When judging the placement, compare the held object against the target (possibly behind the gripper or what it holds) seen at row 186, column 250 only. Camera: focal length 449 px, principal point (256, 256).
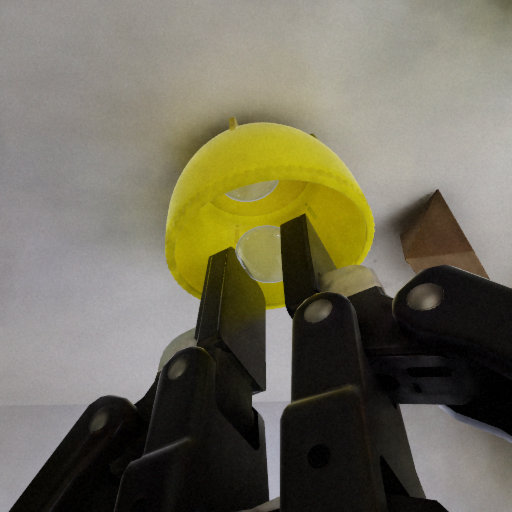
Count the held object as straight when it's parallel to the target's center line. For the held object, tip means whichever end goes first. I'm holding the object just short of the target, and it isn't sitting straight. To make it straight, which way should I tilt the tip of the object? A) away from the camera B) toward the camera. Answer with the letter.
B
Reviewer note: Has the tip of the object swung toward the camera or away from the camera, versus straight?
The tip has swung 12° away from the camera.
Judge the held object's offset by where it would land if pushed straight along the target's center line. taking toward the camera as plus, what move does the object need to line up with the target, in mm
+8.4 mm
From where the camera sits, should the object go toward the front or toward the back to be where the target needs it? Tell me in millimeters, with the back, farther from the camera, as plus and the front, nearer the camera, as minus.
-8.4 mm
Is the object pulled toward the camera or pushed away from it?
pushed
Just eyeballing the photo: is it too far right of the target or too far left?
It's too far right.
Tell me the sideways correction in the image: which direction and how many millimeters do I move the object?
Left, 1.5 mm
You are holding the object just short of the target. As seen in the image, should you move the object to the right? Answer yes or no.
No
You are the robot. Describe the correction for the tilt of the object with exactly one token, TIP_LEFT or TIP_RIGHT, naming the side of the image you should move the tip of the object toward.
TIP_LEFT
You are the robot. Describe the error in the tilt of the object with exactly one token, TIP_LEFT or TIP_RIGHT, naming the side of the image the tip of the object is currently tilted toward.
TIP_RIGHT
